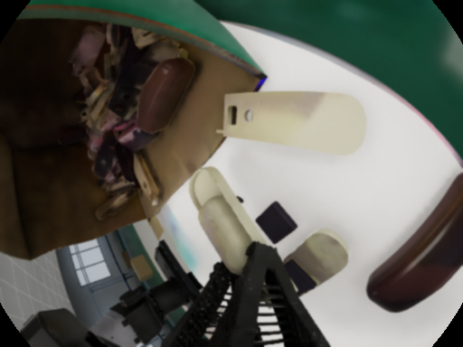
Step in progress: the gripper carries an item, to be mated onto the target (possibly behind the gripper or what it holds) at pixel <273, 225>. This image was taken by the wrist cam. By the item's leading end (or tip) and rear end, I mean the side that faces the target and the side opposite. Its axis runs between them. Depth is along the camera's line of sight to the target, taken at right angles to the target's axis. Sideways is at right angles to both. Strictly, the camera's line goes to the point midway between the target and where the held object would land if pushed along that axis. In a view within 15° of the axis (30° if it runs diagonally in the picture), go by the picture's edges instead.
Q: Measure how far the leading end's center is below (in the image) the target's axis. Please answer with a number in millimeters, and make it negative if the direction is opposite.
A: -4.2
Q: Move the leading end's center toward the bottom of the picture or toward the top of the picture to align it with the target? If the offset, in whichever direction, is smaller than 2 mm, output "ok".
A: Down
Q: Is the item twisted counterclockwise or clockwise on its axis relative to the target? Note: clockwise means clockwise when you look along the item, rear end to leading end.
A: Clockwise
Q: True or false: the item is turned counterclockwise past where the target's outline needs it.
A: False
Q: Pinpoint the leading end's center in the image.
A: (242, 239)
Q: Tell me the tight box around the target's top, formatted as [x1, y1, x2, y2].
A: [253, 202, 294, 245]
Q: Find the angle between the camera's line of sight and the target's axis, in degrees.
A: 40.2°
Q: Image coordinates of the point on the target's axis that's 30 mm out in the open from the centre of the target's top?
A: (249, 242)
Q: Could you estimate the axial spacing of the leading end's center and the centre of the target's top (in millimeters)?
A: 33.3 mm
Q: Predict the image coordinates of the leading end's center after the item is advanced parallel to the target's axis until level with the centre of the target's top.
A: (270, 220)
